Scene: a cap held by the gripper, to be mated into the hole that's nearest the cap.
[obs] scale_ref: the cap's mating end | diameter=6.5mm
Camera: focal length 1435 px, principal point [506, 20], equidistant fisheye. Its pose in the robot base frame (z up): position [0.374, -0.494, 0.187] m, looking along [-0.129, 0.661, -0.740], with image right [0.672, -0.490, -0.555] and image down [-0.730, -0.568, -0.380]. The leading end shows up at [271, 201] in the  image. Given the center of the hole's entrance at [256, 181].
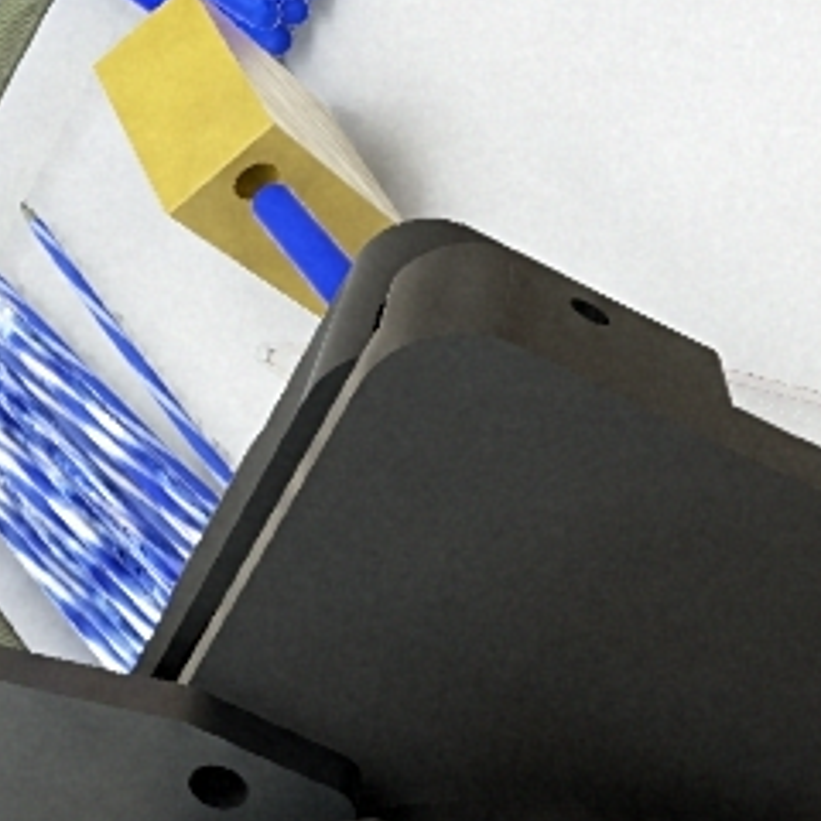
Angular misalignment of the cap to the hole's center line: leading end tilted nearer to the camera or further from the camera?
further
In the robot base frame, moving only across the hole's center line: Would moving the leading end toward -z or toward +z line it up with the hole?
-z
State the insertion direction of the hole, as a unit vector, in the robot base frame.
[0.00, 1.00, 0.00]
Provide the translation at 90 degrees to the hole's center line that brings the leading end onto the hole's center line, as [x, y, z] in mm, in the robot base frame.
[-1.1, 0.0, -1.2]
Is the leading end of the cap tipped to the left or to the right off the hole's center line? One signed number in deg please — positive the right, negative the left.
-7
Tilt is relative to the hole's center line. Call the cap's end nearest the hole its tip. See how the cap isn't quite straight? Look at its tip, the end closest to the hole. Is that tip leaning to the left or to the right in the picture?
Left
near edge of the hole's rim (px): [247, 166]
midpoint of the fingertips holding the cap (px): [526, 430]
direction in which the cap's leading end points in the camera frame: [-0.57, -0.45, 0.69]
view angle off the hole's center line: 48 degrees
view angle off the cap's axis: 45 degrees
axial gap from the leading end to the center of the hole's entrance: 6.2 mm
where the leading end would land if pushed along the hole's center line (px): [255, 174]
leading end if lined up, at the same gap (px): [272, 208]
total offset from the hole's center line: 1.6 mm
